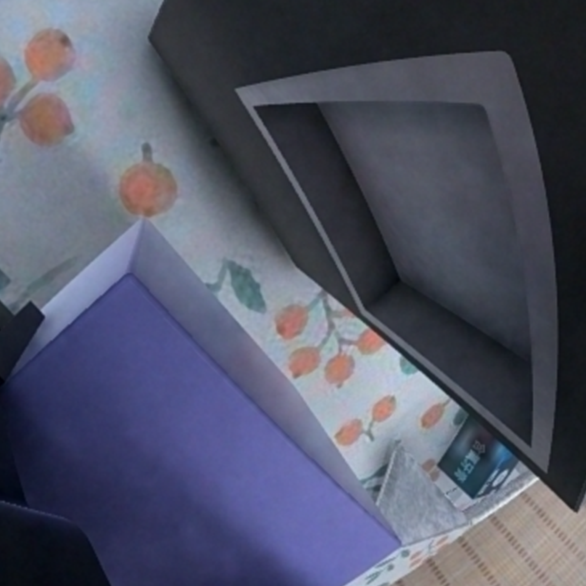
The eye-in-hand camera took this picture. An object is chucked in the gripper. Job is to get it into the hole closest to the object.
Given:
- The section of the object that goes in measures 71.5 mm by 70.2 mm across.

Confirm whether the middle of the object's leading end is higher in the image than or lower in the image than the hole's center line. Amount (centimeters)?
Higher, 0.2 cm

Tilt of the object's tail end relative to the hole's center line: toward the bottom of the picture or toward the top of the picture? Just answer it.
Down

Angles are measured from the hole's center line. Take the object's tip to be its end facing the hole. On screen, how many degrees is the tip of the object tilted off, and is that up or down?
4°, up

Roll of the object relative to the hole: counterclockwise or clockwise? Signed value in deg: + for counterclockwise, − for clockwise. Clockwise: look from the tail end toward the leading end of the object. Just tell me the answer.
+10

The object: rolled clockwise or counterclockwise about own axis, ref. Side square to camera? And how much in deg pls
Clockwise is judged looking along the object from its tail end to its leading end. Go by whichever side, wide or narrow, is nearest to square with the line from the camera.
Clockwise, 27°

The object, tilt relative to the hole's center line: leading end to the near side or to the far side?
Near side

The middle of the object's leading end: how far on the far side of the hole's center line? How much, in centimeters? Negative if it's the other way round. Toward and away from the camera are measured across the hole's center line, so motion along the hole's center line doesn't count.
+0.1

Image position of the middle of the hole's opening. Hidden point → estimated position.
(395, 260)

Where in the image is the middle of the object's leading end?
(255, 357)

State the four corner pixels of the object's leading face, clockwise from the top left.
(144, 214), (296, 386), (406, 544), (128, 264)

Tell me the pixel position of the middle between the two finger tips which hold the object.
(128, 451)

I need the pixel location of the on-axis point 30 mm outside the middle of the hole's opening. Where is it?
(285, 345)

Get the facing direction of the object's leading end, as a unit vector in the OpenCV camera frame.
[0.76, -0.65, -0.02]

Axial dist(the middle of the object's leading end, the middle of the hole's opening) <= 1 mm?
No

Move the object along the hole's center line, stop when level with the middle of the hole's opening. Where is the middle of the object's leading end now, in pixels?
(389, 255)

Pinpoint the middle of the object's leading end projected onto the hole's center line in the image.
(259, 363)

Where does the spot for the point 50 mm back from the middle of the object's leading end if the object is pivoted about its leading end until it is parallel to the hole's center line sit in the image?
(78, 472)
